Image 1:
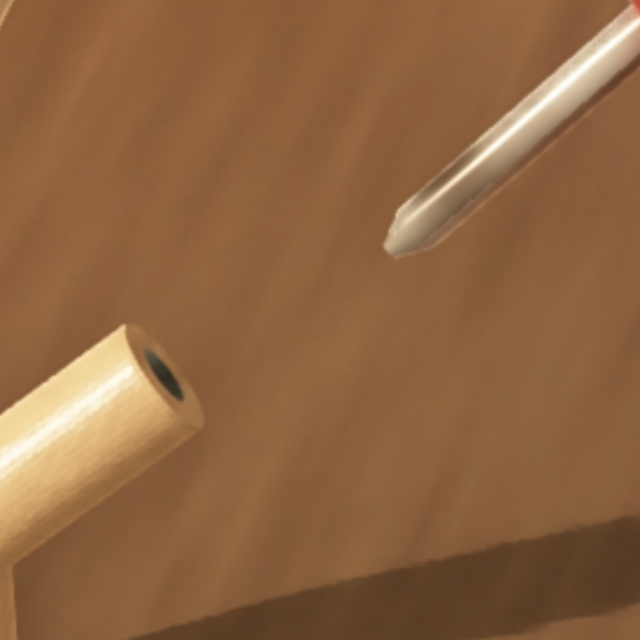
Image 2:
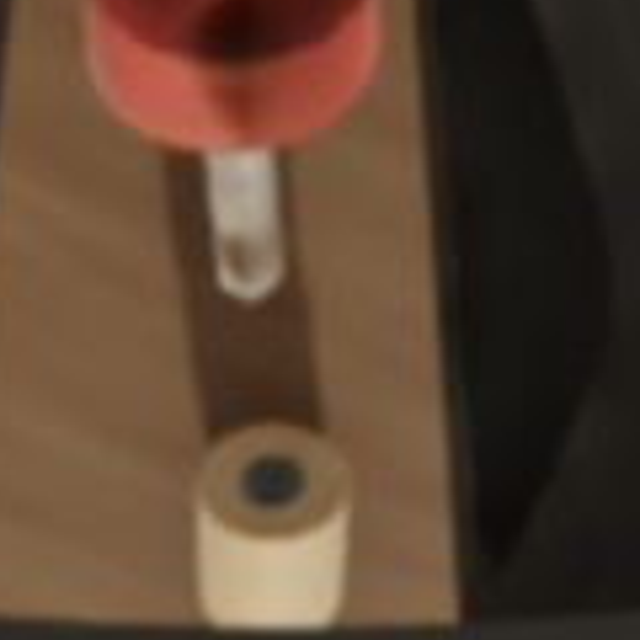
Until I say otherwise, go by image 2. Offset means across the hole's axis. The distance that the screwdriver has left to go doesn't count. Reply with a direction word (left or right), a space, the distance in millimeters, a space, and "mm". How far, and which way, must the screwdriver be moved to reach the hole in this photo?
right 2 mm

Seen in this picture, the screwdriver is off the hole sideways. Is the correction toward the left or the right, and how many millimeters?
Toward the right, 2 mm

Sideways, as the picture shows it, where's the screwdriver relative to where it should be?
Too far left

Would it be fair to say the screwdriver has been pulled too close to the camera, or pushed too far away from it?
pushed

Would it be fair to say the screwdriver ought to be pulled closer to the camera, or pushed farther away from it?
pulled

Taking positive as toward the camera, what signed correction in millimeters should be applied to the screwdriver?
+5 mm

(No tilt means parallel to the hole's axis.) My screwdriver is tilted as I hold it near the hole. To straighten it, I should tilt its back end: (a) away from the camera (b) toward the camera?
a
